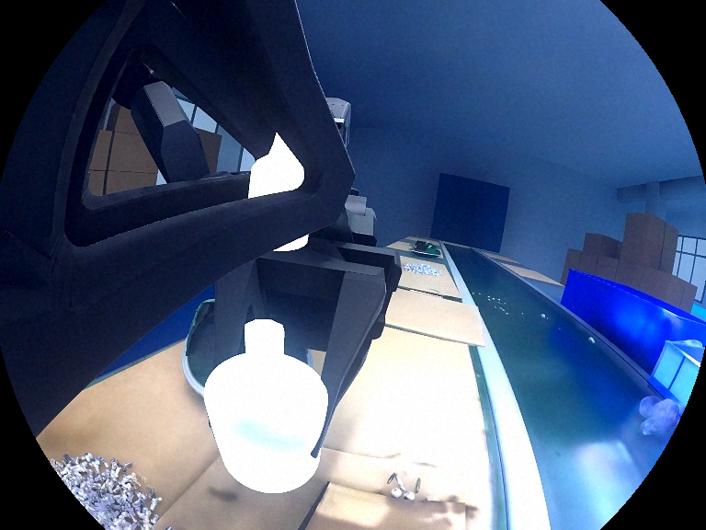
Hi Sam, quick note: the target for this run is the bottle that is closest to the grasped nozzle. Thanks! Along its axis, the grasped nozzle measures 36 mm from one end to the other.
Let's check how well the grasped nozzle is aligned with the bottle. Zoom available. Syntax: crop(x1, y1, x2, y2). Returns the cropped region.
crop(70, 80, 410, 420)
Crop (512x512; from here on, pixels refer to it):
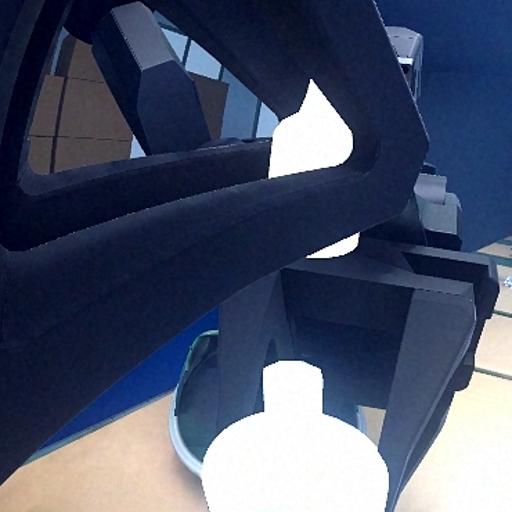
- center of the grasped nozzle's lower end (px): (311, 237)
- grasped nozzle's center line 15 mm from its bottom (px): (319, 154)
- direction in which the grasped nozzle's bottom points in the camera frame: [-0.20, 0.88, 0.44]
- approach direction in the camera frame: [-0.15, 0.97, 0.21]
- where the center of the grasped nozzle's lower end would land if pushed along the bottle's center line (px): (302, 380)

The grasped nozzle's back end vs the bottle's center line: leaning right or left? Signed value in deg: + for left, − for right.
+1

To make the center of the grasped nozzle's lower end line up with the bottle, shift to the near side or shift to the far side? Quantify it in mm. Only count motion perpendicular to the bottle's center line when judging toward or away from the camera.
2.5 mm to the far side

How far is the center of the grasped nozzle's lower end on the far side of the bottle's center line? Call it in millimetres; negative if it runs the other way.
-2.5

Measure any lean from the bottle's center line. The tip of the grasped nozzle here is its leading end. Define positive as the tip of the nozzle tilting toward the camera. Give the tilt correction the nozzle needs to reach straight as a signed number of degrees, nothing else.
14

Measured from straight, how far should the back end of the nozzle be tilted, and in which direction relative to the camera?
14°, away from the camera
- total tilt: 14°
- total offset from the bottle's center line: 3.3 mm
